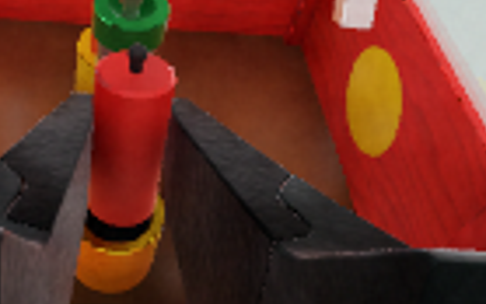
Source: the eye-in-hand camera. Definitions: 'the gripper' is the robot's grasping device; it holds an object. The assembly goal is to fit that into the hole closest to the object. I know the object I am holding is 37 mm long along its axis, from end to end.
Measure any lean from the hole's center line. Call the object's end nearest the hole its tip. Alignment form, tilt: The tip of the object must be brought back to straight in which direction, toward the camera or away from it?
The tip must be brought back 12° away from the camera.
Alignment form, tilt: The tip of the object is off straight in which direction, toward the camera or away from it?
The tip is off straight by 12° toward the camera.
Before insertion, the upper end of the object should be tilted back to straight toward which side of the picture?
Right
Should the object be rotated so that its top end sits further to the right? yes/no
yes
